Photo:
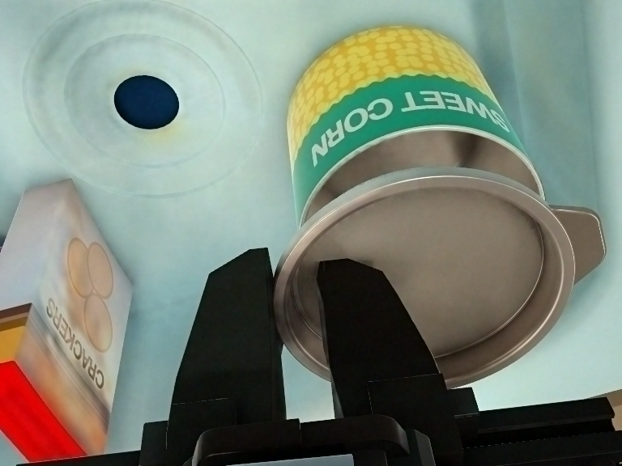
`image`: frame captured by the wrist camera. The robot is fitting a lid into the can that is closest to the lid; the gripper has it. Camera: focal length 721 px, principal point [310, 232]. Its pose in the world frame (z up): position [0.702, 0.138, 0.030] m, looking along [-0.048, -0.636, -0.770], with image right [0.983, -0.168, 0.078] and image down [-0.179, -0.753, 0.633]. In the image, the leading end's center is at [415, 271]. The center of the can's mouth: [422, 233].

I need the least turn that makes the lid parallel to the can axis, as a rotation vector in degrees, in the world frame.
[1, 0, 0]
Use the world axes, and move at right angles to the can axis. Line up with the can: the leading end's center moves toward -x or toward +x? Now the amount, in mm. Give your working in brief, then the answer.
Move to the right ≈ 3.8 mm, along [0.99, 0.14, 0.00]
Move away from the viewer ≈ 7.8 mm, along [0.14, -0.99, 0.00]
x: 3.8 × 0.99 + 7.8 × 0.14 = 4.9 mm
=> 4.9 mm +x
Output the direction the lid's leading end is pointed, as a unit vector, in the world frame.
[0.01, -0.01, -1.00]
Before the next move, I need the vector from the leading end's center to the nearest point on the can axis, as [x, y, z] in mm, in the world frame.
[4.8, -7.2, 0.0]
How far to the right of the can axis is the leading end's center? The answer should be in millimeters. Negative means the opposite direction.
-3.8
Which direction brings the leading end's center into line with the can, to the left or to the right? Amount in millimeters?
3.8 mm right
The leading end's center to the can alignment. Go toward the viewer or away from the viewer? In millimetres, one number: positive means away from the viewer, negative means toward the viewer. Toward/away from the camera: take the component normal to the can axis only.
7.8
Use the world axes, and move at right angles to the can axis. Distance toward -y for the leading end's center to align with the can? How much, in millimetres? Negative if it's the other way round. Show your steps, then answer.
Move to the right ≈ 3.8 mm, along [0.99, 0.14, 0.00]
Move away from the viewer ≈ 7.8 mm, along [0.14, -0.99, 0.00]
y: 3.8 × 0.14 + 7.8 × -0.99 = -7.2 mm
=> 7.2
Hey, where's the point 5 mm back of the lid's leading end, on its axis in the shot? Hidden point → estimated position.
[420, 287]
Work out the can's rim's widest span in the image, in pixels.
242
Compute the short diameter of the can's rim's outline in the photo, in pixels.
180
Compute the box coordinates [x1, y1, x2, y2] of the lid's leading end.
[288, 166, 542, 355]
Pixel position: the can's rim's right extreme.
[540, 198]
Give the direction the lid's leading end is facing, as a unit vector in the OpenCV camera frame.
[-0.07, -0.63, 0.78]
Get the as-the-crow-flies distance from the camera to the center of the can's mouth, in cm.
17.6 cm
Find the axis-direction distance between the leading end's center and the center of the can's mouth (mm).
20.2
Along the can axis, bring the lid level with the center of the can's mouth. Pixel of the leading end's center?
[399, 213]
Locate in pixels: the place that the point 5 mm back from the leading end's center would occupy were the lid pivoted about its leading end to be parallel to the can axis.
[420, 287]
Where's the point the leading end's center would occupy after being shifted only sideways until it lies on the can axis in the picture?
[440, 291]
